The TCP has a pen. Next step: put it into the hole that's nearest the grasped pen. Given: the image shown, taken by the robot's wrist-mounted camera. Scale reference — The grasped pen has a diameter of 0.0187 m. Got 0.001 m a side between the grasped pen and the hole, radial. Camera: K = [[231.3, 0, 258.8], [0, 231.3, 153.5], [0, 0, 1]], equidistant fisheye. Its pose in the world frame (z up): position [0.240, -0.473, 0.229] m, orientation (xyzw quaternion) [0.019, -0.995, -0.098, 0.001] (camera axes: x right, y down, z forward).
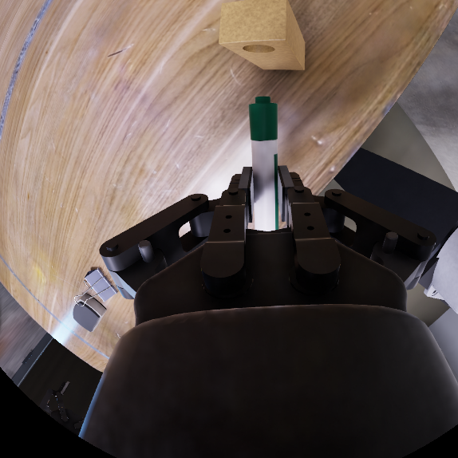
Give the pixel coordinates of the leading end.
(262, 97)

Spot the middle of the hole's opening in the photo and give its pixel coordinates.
(258, 48)

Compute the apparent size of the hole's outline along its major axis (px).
33

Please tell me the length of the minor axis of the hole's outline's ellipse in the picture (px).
8

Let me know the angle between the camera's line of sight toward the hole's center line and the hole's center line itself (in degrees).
75.3

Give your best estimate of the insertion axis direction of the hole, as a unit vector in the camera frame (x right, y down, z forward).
[0.04, -0.98, -0.20]

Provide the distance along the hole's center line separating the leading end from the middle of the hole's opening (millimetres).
31.4

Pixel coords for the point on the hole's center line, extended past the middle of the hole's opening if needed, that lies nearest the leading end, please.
(256, 96)

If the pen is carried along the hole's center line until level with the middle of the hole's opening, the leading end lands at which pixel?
(264, 49)

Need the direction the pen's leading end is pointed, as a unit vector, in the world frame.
[0.07, -1.00, -0.07]

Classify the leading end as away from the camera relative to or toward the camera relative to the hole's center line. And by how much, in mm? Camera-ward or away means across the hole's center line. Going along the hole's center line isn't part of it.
Can't tell exactly from this view: somewhere between 7.0 mm toward and 4.0 mm away. A closer look or another angle would help.

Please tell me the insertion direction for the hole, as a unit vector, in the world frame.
[0.00, -1.00, 0.00]

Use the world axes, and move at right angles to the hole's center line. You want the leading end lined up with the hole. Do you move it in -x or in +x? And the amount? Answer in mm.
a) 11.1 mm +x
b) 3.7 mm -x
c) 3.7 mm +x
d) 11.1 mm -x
c

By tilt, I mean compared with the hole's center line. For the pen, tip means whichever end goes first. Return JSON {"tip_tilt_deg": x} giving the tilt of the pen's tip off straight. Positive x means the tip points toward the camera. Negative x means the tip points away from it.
{"tip_tilt_deg": -3.9}

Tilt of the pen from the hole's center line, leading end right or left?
left

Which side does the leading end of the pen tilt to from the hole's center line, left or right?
left
